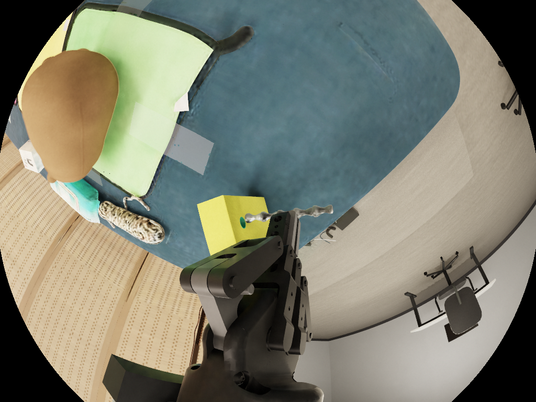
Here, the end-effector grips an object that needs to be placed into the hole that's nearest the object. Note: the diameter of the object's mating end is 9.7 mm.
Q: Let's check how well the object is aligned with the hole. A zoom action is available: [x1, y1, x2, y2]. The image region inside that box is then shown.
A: [200, 170, 300, 270]
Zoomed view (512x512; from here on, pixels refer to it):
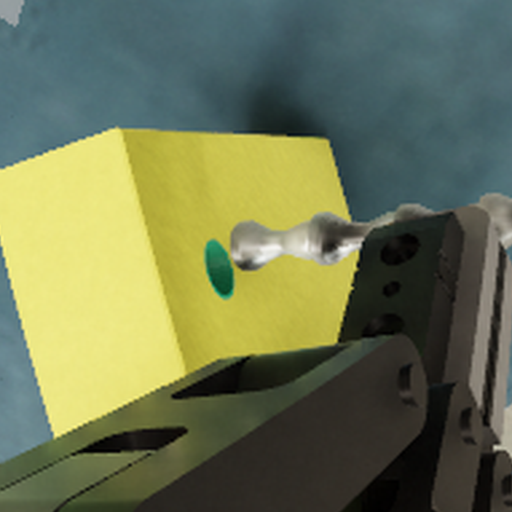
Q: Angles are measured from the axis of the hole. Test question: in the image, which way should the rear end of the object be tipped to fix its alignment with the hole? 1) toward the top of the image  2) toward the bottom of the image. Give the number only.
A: 1
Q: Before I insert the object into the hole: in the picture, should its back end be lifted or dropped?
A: Lifted
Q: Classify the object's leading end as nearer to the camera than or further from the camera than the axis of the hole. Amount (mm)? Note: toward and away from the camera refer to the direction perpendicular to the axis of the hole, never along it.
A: nearer, 3 mm
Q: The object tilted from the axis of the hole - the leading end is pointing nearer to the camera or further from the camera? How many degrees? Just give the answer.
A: further, 12.2°
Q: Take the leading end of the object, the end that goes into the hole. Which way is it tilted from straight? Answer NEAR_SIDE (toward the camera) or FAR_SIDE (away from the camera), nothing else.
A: FAR_SIDE
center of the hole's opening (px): (219, 269)
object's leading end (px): (242, 246)
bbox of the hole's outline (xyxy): [206, 243, 232, 295]
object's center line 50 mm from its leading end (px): (484, 221)
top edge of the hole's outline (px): (212, 243)
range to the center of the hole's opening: 19.2 cm
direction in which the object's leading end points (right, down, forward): [-0.87, 0.13, 0.48]
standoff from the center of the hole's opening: 7 mm
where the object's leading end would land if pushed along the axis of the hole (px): (209, 255)
